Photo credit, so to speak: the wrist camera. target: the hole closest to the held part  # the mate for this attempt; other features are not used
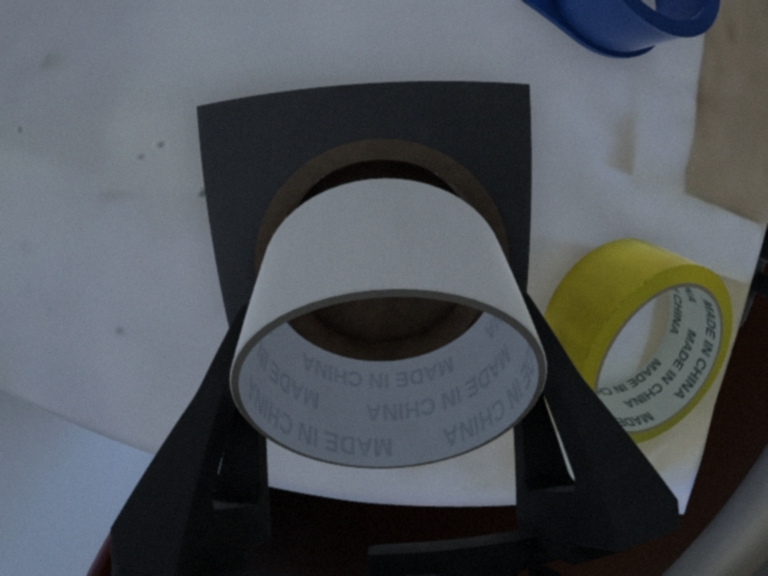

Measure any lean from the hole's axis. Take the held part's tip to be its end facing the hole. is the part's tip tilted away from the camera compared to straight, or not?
no

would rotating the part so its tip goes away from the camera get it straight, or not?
yes

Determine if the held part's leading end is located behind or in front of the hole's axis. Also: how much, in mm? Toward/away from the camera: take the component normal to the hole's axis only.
0.6 mm behind

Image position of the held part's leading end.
[383, 289]

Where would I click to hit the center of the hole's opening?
[382, 272]

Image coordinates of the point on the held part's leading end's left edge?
[266, 297]

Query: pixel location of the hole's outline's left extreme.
[274, 280]

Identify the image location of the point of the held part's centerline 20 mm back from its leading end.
[386, 334]

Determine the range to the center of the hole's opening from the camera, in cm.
14.7 cm

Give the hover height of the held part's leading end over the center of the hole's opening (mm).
17.2

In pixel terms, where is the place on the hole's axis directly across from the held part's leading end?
[383, 287]

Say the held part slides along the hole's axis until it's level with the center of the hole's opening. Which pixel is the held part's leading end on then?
[382, 273]
